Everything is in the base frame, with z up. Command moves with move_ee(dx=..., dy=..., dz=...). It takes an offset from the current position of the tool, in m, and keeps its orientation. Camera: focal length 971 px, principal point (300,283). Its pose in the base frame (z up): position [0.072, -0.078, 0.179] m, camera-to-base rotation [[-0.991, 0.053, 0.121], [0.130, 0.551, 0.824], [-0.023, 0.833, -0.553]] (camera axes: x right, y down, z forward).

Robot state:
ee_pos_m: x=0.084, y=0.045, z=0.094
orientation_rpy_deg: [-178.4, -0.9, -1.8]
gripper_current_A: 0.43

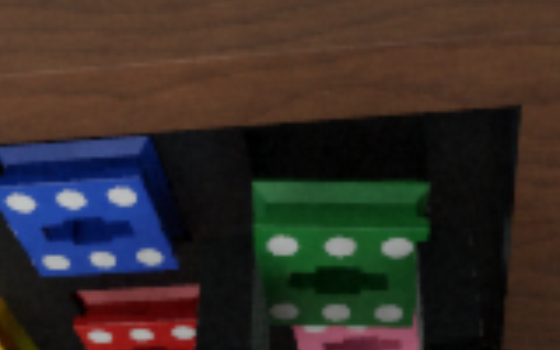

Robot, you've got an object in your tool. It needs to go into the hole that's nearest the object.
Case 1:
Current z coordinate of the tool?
0.094 m

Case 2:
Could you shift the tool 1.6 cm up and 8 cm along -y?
move_ee(dx=0.000, dy=-0.080, dz=0.016)

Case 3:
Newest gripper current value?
0.43 A

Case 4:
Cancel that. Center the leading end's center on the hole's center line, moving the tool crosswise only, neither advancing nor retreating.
move_ee(dx=0.000, dy=0.000, dz=0.000)
